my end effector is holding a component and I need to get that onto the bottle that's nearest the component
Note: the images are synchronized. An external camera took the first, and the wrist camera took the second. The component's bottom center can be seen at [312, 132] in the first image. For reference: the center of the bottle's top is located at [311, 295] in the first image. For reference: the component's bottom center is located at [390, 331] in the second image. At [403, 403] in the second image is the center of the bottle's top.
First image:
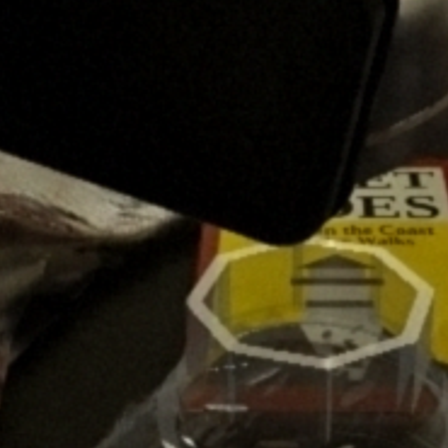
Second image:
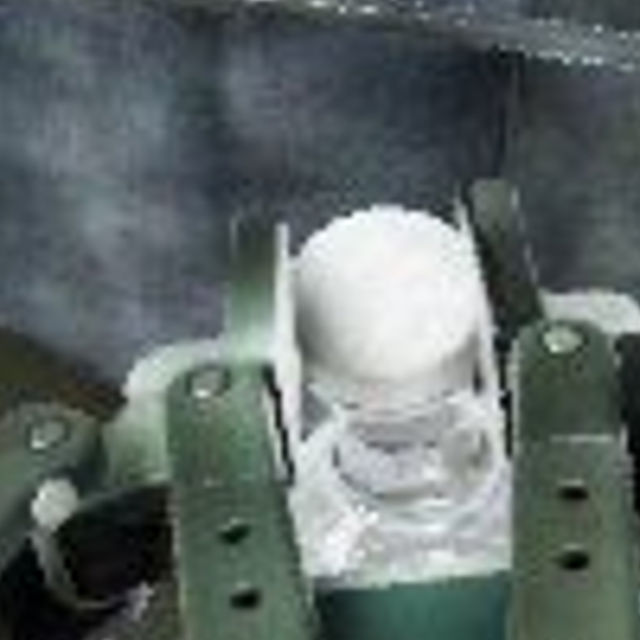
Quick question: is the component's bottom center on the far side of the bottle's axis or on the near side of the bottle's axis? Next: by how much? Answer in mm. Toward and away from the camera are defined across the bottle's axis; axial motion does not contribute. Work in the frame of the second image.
0 mm

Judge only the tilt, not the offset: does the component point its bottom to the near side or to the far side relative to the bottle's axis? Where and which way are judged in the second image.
far side

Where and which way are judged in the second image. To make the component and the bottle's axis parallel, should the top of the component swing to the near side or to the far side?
far side
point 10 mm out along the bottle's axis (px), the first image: [313, 200]
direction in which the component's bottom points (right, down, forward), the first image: [0.24, 0.90, 0.35]
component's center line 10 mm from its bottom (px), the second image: [384, 297]
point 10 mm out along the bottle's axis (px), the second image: [396, 360]
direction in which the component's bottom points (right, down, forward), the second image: [0.08, 0.44, 0.90]
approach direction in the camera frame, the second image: [0.11, 0.65, 0.75]
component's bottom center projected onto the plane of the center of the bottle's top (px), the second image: [401, 405]
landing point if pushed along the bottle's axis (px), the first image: [309, 294]

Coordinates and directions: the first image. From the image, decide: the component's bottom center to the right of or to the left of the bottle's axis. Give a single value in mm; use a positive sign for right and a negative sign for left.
0
